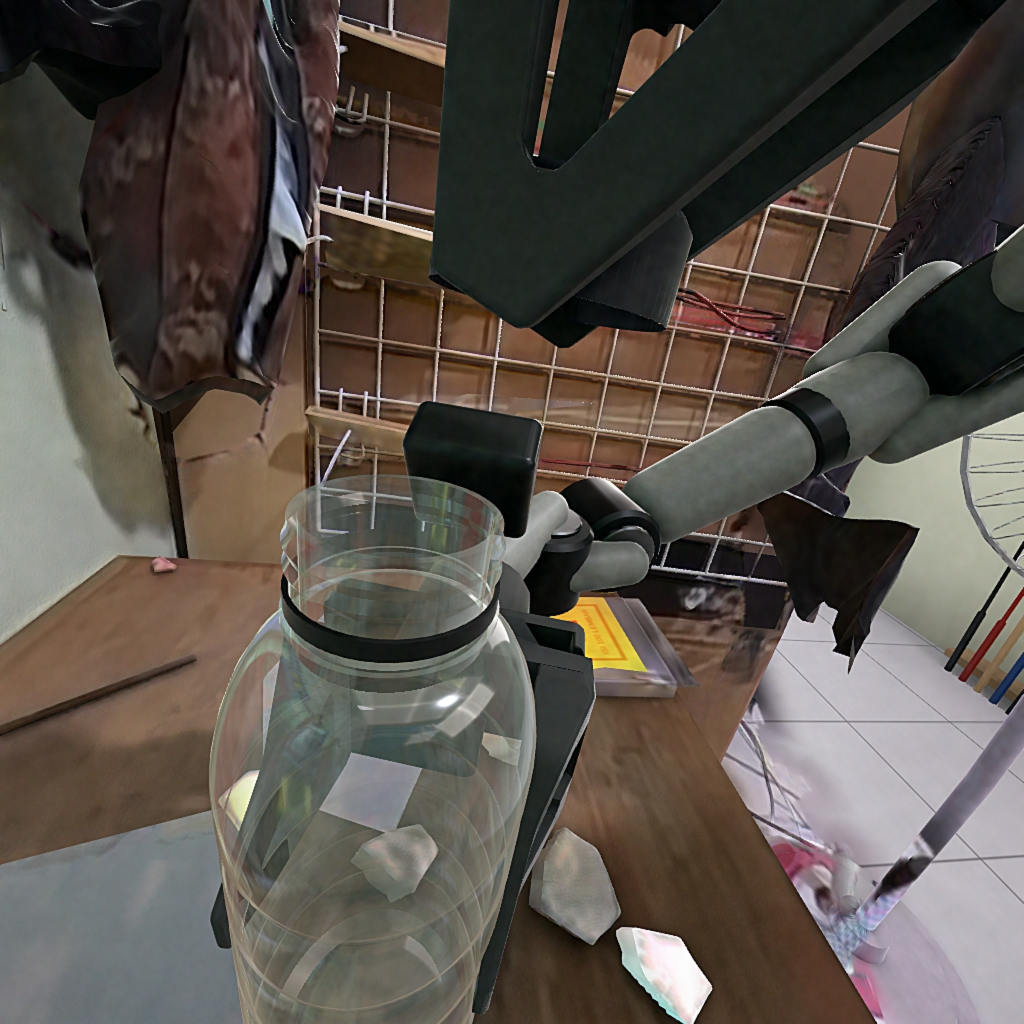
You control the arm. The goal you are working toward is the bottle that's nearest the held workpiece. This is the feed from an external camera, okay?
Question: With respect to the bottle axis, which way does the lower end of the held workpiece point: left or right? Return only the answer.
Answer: left

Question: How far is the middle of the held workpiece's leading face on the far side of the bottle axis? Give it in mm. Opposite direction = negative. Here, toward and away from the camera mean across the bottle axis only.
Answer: 7

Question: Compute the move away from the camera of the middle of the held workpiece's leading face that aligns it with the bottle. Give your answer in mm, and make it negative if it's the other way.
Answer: -7

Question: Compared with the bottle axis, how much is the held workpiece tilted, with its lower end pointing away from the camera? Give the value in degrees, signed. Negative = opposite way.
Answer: -3

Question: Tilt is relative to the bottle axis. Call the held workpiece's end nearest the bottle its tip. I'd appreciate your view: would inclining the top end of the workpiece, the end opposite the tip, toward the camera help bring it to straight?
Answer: Yes

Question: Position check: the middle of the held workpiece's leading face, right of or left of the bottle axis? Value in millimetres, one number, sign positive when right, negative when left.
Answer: 20

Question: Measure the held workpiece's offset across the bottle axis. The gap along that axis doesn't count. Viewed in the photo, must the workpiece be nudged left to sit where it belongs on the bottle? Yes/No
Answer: Yes
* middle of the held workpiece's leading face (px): x=547, y=306
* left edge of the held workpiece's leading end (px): x=428, y=278
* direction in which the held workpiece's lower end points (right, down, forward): [-0.20, 0.92, 0.32]

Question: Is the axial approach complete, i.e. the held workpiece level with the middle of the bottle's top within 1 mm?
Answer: no
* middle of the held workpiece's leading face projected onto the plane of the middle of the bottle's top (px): x=513, y=509
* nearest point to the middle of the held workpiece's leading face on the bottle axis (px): x=416, y=282
